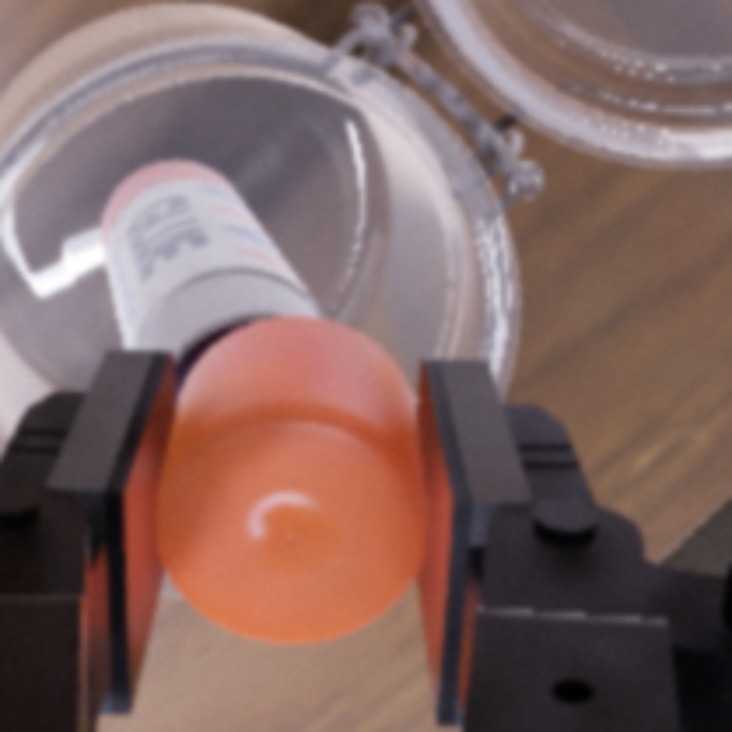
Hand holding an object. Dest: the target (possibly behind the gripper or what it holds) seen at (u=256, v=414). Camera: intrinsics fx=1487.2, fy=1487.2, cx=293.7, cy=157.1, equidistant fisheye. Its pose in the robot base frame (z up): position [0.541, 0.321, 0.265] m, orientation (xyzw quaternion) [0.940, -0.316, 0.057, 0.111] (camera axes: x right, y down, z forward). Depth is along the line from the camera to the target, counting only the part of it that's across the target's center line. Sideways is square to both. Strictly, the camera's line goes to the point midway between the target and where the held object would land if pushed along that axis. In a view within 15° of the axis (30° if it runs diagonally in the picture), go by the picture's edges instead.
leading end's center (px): (296, 429)
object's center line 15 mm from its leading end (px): (293, 488)
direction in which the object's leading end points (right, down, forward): [0.02, -0.23, 0.97]
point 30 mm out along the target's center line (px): (303, 516)
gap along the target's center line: 9.6 mm
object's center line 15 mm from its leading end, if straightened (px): (323, 480)
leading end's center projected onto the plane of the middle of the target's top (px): (281, 401)
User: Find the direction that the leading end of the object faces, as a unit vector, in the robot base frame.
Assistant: [0.20, -0.07, -0.98]
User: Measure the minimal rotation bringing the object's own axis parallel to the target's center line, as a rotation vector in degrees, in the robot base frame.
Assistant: [4, 11, 0]
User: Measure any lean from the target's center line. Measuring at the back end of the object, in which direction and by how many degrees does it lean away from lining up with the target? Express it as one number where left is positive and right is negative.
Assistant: +12°
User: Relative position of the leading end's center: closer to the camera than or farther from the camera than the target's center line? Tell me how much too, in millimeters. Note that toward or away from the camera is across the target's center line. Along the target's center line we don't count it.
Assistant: 0.2 mm closer
